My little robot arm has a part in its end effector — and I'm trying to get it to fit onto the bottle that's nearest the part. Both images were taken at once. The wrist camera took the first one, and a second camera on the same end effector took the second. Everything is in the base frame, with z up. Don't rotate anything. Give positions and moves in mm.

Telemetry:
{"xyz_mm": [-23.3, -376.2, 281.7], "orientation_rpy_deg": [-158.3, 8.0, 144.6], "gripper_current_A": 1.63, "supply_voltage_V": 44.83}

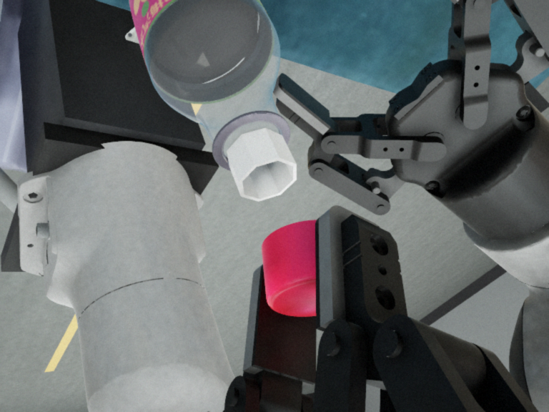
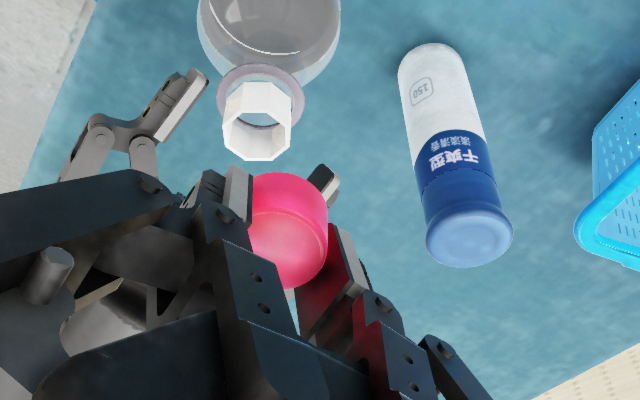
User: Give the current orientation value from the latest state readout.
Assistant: [-158.3, 8.0, 144.6]

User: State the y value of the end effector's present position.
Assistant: -376.2 mm
